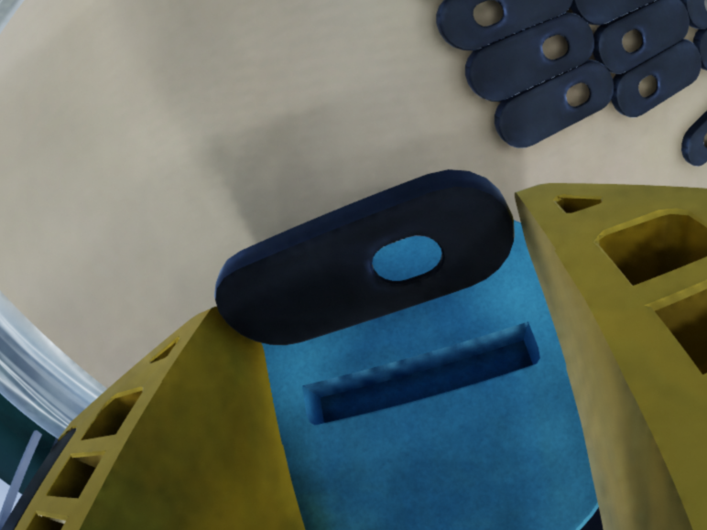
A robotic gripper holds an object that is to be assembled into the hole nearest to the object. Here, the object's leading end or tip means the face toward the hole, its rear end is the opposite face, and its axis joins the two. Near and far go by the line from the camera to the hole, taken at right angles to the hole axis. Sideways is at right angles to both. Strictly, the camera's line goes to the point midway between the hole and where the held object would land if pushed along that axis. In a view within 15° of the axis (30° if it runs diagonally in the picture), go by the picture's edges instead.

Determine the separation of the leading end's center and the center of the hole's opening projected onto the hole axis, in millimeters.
27.6 mm

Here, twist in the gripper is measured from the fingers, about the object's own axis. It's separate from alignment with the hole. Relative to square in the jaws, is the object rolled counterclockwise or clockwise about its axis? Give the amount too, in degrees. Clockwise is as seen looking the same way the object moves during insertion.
Counterclockwise, 1 deg

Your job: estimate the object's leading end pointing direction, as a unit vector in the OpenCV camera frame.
[0.37, 0.67, 0.65]

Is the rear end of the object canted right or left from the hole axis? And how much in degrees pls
Left, 4 deg

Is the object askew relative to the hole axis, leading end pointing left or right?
Right

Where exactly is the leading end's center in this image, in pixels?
[380, 310]

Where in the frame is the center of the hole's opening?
[419, 377]

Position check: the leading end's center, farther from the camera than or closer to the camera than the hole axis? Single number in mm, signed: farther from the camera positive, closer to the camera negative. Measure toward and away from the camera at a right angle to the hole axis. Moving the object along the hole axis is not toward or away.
4.5

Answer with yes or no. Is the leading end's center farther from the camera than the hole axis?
Yes

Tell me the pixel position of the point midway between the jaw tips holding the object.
[362, 268]

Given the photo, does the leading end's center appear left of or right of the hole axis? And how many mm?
Left, 0.5 mm

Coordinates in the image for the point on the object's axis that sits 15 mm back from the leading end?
[340, 247]

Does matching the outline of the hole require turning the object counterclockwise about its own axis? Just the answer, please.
Yes

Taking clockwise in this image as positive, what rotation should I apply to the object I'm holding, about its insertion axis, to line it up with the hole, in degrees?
-3°

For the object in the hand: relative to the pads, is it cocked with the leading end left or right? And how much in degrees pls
Left, 1 deg

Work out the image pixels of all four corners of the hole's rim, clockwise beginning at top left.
[302, 385], [528, 321], [543, 361], [307, 426]

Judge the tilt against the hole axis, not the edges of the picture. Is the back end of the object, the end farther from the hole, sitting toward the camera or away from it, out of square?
Away from it
